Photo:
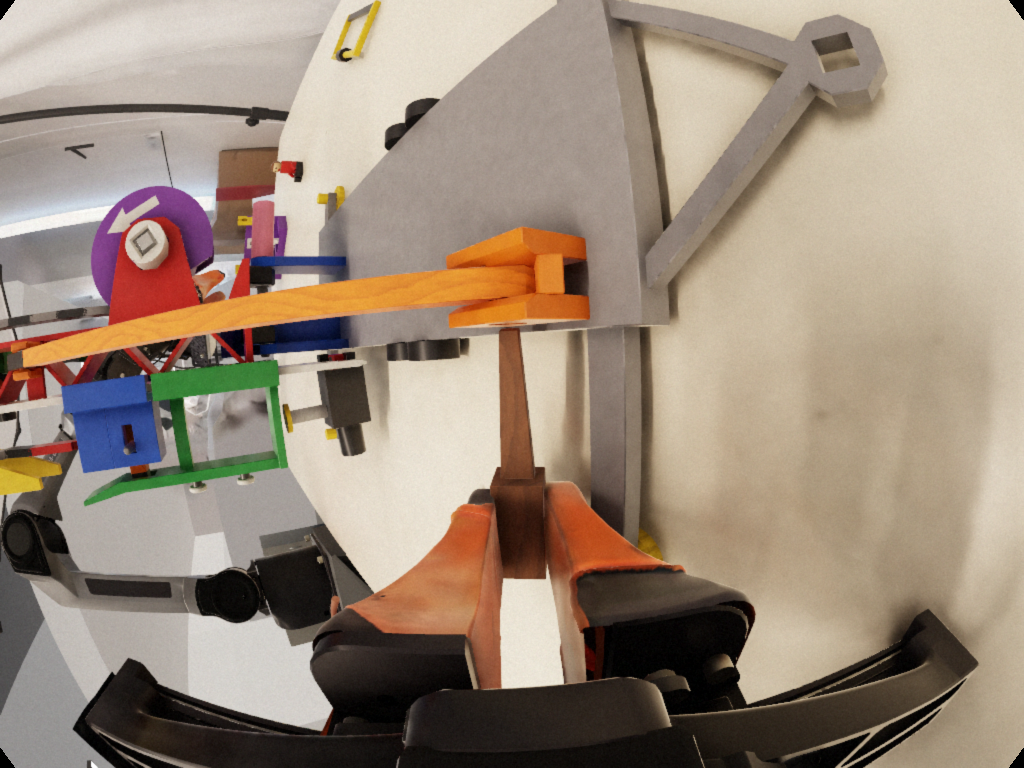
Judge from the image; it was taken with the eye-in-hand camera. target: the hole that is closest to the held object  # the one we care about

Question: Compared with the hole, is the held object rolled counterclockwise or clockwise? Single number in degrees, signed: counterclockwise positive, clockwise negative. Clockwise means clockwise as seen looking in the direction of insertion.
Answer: 7
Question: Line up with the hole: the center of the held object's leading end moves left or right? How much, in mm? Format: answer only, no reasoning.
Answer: 0 mm
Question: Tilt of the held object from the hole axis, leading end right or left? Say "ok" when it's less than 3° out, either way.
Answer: ok
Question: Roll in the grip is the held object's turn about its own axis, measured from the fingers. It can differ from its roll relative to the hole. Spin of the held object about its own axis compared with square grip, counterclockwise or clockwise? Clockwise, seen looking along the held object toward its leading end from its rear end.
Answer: Counterclockwise
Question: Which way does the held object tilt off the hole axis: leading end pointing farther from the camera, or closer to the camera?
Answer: Closer
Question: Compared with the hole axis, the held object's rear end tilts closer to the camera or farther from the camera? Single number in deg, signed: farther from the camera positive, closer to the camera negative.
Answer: 9
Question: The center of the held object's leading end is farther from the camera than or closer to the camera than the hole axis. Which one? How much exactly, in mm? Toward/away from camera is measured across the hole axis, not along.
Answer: Can't tell exactly from this view: probably between 17 mm closer and 6 mm farther. I'd look again from closer, or from another side.
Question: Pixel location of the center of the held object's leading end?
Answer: (509, 329)
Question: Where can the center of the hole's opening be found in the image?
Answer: (507, 323)
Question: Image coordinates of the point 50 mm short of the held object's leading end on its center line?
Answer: (520, 507)
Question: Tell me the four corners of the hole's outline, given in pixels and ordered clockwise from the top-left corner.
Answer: (489, 324), (525, 322), (524, 322), (490, 325)
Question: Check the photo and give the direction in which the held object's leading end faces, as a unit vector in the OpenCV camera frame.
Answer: [-0.06, -0.97, -0.25]
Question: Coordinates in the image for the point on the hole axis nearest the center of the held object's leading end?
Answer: (507, 329)
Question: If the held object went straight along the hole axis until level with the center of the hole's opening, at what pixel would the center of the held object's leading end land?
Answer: (508, 323)
